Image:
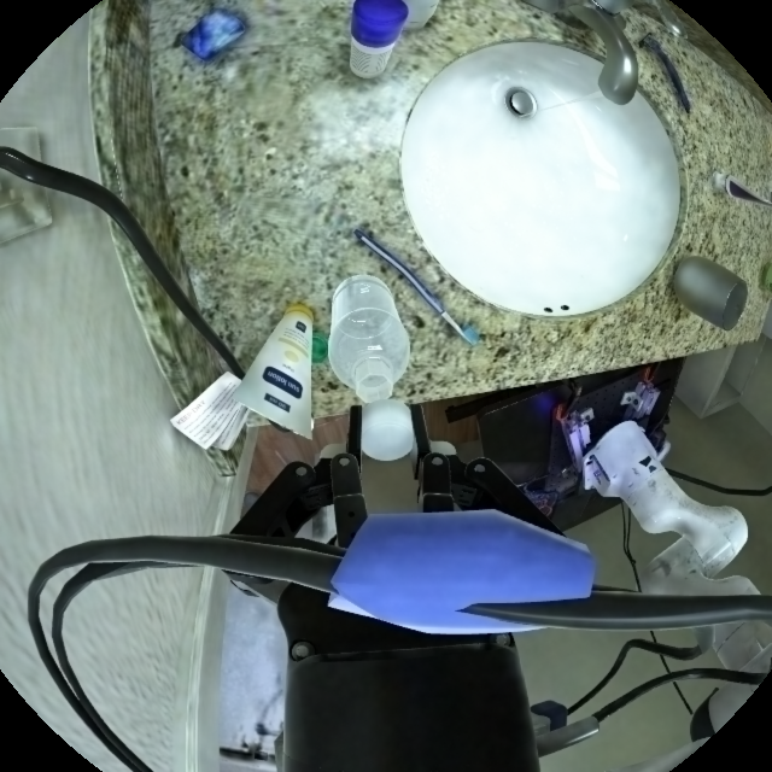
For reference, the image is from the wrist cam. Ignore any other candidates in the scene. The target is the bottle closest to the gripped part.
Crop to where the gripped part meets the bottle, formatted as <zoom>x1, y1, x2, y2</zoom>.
<zoom>320, 360, 450, 490</zoom>
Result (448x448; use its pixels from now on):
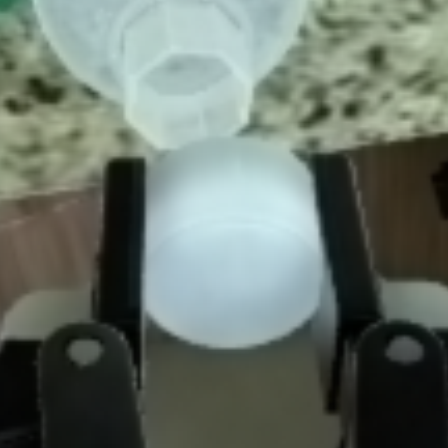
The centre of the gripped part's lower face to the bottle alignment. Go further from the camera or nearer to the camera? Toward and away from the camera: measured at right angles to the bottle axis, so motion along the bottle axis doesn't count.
nearer
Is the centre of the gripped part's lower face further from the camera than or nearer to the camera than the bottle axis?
further
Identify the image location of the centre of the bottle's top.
(189, 101)
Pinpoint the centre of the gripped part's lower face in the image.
(228, 205)
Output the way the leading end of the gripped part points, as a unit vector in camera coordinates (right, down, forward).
[-0.04, -0.59, 0.81]
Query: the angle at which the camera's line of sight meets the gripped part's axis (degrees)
42
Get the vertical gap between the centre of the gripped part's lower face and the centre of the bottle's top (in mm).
26
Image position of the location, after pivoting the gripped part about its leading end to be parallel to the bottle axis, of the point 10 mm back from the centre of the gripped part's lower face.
(236, 247)
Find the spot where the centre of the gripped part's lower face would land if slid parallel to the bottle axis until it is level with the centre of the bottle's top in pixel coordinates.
(210, 110)
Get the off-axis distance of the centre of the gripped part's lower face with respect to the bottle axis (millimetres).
4
